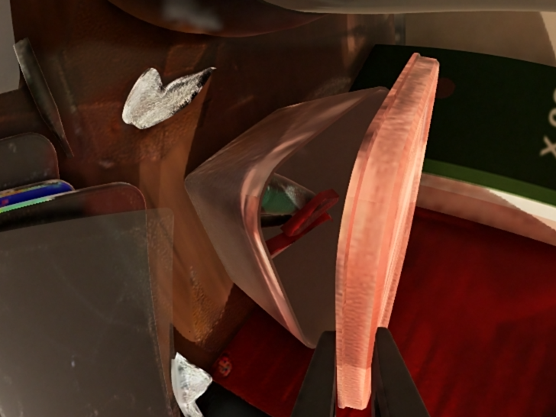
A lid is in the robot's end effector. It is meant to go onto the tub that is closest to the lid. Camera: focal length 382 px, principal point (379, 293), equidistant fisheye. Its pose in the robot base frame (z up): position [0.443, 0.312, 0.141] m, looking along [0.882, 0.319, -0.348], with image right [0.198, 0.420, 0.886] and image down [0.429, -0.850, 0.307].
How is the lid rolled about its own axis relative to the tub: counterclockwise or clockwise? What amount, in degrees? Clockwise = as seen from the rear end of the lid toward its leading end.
Clockwise, 3°
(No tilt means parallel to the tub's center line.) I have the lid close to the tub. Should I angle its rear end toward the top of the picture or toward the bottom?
Bottom
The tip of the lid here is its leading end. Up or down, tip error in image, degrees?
Down 4°
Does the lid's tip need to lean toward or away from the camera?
It needs to lean away from the camera.
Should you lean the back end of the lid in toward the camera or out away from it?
toward
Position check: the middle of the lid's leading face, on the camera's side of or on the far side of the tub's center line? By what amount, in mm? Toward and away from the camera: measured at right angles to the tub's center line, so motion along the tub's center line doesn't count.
Camera's side, 27.9 mm
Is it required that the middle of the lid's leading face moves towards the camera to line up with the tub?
No
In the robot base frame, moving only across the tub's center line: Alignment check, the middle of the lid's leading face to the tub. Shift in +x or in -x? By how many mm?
+x, 24.1 mm
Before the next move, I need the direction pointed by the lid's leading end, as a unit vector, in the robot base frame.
[-0.22, -0.20, -0.95]
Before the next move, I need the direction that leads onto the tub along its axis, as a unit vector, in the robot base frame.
[0.00, 0.00, -1.00]
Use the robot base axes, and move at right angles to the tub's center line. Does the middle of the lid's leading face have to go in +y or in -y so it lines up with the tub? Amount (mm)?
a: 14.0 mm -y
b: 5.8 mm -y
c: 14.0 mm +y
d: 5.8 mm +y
c
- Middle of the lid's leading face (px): (380, 224)
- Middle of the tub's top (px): (351, 217)
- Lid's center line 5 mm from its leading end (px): (394, 227)
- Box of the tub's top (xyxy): [241, 74, 403, 364]
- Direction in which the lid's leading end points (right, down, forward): [-0.97, -0.21, 0.07]
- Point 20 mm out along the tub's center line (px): (392, 228)
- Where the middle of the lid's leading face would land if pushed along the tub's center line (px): (318, 208)
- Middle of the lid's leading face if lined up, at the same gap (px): (405, 232)
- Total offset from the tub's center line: 27.9 mm
